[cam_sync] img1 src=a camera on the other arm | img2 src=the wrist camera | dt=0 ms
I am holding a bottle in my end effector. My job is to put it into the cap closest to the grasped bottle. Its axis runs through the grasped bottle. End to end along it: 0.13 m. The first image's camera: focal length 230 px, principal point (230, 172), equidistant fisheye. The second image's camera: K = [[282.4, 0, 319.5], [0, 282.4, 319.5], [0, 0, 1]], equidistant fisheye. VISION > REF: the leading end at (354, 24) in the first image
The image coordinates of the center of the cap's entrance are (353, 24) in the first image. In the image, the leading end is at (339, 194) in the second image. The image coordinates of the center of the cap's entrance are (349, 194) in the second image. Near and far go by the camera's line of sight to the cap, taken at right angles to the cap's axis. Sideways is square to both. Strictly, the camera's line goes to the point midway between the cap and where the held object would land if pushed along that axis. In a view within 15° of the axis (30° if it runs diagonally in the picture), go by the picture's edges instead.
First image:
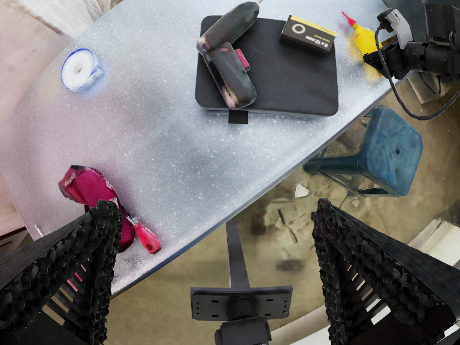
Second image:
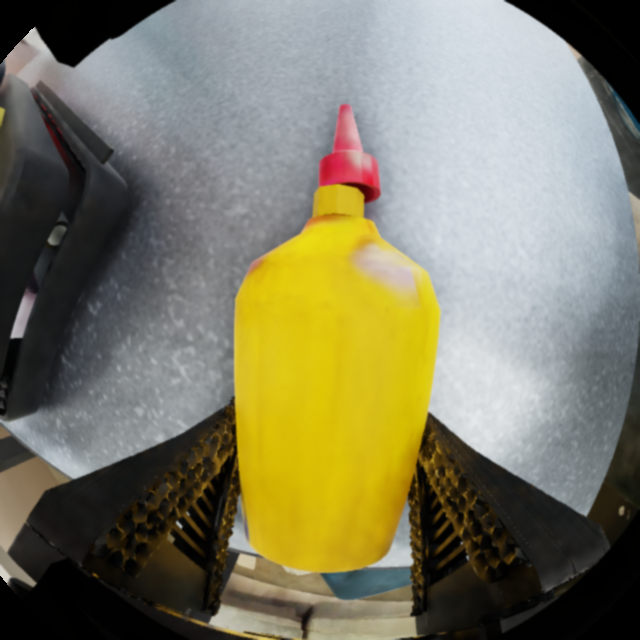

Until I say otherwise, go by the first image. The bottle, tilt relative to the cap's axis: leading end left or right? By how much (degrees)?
Right, 3 degrees
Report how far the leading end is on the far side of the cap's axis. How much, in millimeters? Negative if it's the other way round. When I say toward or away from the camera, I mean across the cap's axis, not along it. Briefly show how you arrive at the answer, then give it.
The first image: leading end at (354, 24), cap at (353, 24)
The second image: leading end at (339, 194), cap at (349, 194)
Let g be the gap along the axis, d the offset away from the first image's camera, and s the offset to the right in the first image
s ≈ -0.2 mm
In the first image it looks 1.2 mm out along the axis: 1.0 g + 0.06 d = 1.2
In the second image it looks -3.3 mm across the axis (right is positive): 0.7 d + 0.72 s = -3.3
Solving: g = 1.5 mm, d = -4.5 mm
=> -4.5
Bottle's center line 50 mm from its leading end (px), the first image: (367, 42)
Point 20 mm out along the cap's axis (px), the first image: (359, 30)
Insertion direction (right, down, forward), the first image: [-0.65, -0.75, -0.09]
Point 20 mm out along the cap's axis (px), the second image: (350, 254)
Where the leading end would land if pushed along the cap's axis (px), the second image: (339, 190)
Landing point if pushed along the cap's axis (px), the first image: (353, 24)
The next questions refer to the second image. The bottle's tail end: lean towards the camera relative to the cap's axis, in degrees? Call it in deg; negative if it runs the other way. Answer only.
-1
